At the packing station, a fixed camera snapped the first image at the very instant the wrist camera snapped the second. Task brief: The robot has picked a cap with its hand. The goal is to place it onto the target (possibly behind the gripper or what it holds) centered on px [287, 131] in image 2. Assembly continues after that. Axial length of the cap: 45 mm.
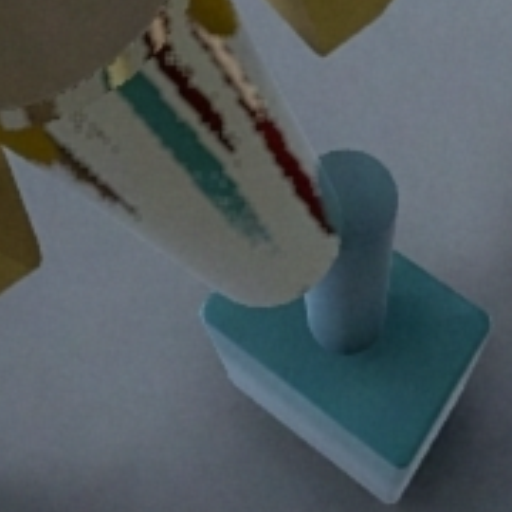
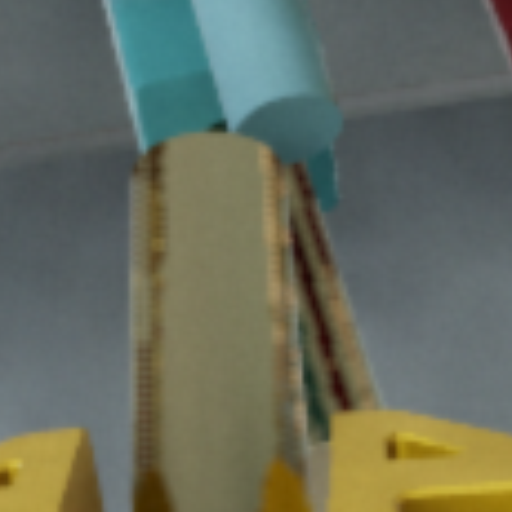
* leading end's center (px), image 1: (268, 228)
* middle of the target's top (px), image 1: (345, 198)
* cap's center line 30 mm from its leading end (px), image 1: (141, 86)
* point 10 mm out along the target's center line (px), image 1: (344, 150)
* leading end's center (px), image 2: (207, 178)
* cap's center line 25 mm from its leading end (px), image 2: (220, 452)
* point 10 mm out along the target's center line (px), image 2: (317, 229)
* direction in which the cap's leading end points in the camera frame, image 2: [-0.01, -0.71, 0.71]
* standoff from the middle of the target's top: 3.1 mm
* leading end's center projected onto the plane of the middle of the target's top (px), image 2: (199, 148)
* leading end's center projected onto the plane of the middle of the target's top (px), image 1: (271, 241)

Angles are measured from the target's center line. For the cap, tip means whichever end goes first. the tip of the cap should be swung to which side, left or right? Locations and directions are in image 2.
left

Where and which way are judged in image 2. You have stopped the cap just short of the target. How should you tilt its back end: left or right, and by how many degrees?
Right, 10°
